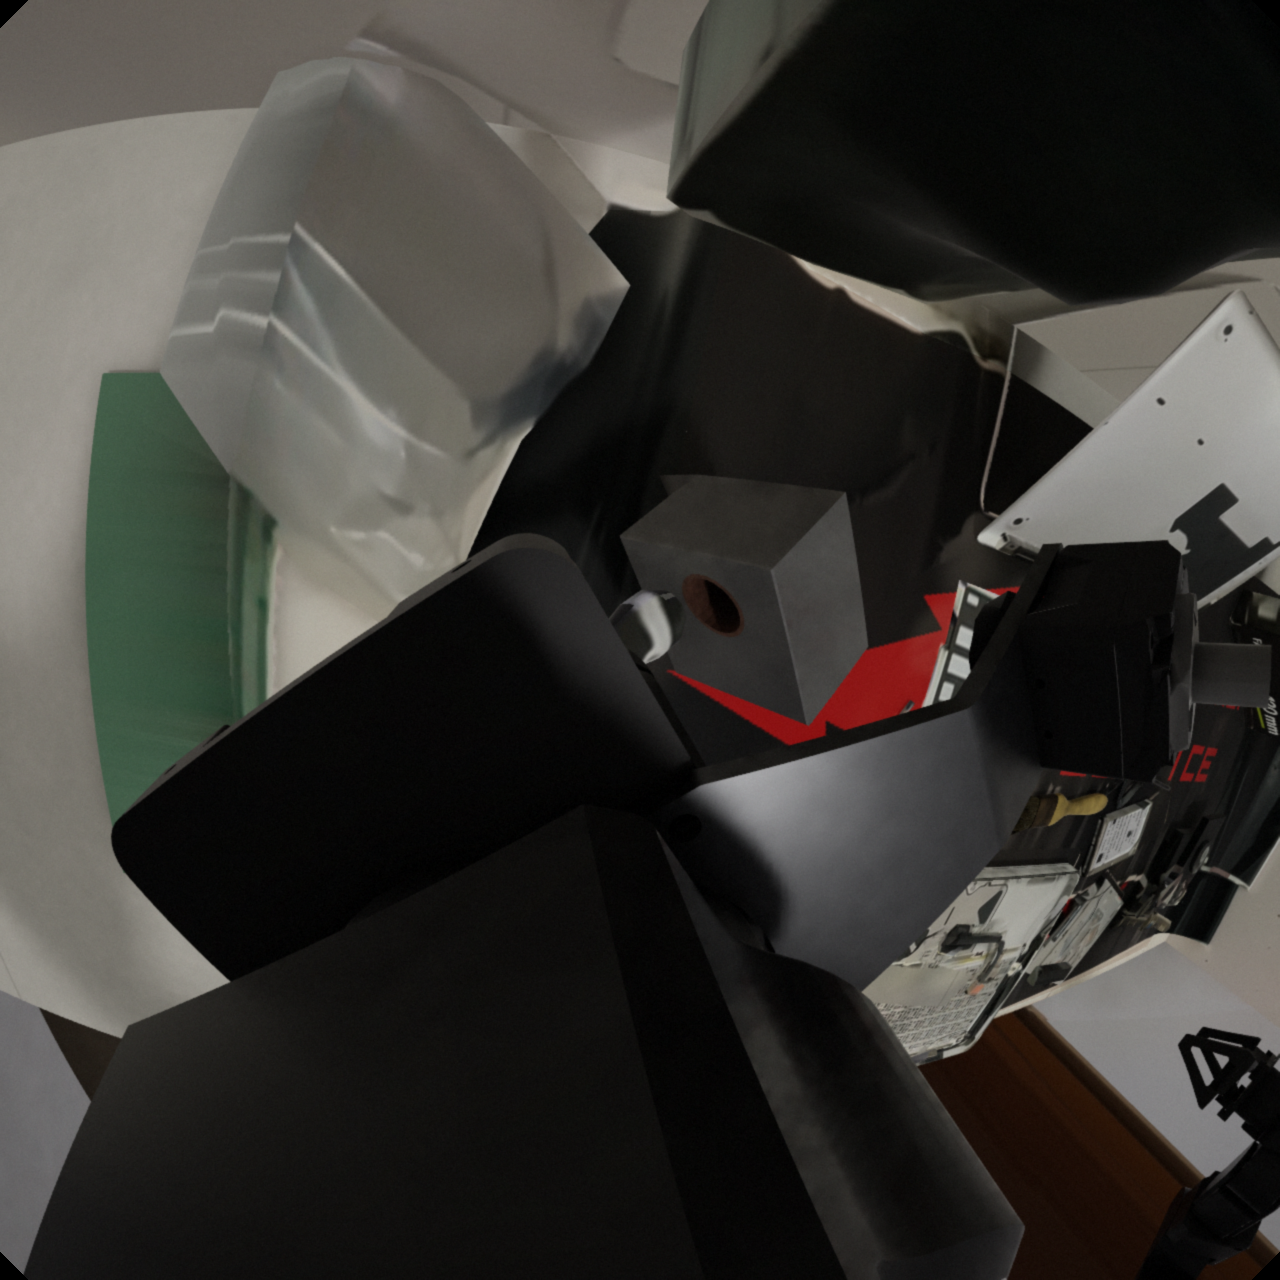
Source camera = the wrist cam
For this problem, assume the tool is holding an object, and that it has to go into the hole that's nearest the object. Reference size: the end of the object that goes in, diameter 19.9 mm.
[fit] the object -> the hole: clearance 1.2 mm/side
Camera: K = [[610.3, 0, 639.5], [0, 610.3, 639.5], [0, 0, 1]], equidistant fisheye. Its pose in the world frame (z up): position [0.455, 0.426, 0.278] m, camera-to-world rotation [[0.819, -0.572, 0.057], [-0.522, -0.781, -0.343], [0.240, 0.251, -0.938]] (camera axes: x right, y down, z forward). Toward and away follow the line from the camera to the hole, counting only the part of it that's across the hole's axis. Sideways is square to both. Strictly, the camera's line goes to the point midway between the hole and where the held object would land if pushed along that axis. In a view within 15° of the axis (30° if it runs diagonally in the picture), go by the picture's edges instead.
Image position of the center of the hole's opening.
(712, 606)
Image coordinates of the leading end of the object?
(669, 608)
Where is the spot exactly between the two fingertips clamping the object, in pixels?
(527, 718)
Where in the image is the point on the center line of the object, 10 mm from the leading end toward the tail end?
(647, 625)
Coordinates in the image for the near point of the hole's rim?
(726, 593)
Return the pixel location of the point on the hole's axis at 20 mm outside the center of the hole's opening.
(673, 644)
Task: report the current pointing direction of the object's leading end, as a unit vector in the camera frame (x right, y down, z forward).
[0.68, -0.53, 0.50]
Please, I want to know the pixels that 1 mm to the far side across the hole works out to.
1.6
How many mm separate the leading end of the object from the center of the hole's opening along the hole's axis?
12.5 mm
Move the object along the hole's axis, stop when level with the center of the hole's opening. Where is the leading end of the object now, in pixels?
(693, 585)
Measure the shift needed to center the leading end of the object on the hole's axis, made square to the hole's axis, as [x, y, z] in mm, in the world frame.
[1.2, -8.6, 2.9]
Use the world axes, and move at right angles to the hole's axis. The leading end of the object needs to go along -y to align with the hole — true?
yes
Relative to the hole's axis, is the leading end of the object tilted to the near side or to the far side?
far side
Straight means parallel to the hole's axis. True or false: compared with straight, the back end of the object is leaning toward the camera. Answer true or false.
true
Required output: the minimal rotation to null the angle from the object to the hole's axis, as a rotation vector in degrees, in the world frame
[2, -3, 6]
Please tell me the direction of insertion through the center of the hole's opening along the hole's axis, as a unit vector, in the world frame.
[0.92, 0.00, -0.39]
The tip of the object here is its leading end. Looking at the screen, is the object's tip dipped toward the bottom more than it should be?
Yes
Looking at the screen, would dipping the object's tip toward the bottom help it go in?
No
